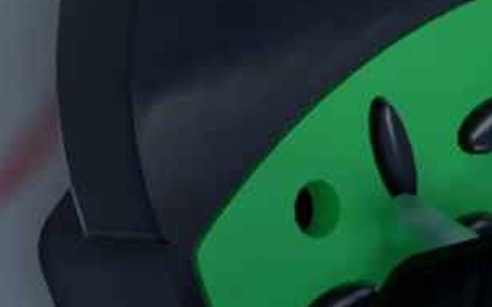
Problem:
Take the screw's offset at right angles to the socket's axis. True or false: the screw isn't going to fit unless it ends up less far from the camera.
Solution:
True

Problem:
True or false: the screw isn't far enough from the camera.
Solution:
False

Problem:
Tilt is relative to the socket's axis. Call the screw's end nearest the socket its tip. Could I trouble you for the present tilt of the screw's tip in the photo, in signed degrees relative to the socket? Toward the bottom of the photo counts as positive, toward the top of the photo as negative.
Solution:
-20°

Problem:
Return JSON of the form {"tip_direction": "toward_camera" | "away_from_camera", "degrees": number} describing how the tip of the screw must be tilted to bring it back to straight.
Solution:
{"tip_direction": "toward_camera", "degrees": 3}

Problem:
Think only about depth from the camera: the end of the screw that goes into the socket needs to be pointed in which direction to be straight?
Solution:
Toward the camera
